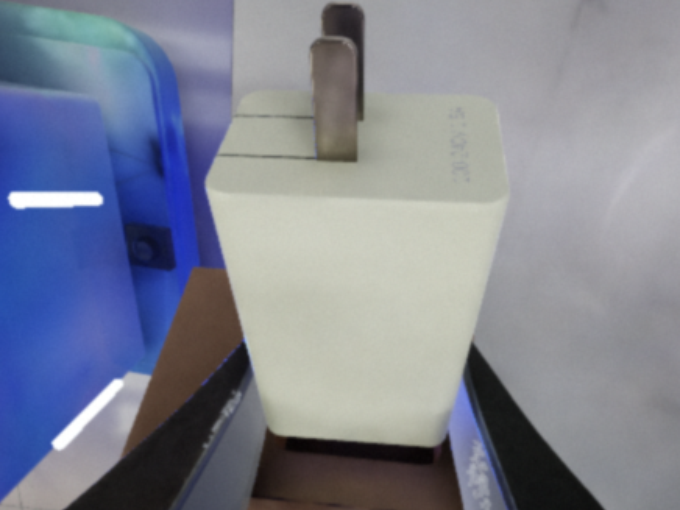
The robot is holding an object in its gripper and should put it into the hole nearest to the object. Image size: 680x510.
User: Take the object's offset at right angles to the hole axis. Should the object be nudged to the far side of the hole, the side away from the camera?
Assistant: Yes
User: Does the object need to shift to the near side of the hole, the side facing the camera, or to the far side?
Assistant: far
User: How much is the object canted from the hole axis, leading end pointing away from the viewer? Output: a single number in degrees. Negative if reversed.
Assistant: -5
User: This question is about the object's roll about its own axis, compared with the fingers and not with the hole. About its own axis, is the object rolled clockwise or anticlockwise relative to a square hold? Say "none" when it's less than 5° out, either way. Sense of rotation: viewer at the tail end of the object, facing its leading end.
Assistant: none
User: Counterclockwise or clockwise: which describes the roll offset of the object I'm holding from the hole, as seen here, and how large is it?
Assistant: Counterclockwise, 2°.
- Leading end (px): (359, 388)
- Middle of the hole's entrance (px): (361, 403)
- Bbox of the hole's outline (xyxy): [271, 349, 443, 466]
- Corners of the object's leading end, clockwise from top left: (285, 336), (444, 346), (446, 449), (263, 435)
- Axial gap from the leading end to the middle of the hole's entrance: 11.6 mm
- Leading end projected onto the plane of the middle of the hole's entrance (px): (359, 410)
